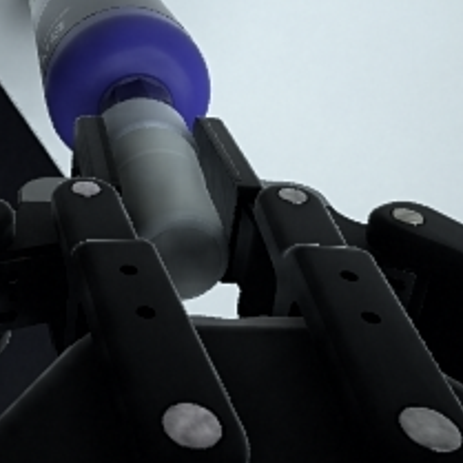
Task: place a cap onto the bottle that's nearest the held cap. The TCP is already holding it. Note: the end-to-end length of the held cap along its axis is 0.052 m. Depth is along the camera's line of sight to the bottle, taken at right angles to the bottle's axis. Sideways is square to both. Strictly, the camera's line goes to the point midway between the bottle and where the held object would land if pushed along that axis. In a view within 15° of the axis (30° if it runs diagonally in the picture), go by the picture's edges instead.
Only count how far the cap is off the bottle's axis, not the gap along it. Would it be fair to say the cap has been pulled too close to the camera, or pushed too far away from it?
pulled
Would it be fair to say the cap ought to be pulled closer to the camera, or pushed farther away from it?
pushed
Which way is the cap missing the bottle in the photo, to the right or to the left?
It's missing it to the left.
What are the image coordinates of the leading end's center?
(138, 144)
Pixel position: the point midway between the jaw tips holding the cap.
(143, 153)
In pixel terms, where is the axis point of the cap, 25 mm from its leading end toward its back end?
(155, 193)
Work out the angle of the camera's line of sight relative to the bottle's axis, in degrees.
26
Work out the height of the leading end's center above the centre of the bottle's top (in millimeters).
16.6
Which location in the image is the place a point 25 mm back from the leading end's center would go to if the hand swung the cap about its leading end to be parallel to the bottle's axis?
(158, 194)
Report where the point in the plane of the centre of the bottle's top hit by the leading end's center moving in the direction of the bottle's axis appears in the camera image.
(127, 118)
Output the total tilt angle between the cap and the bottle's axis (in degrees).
2
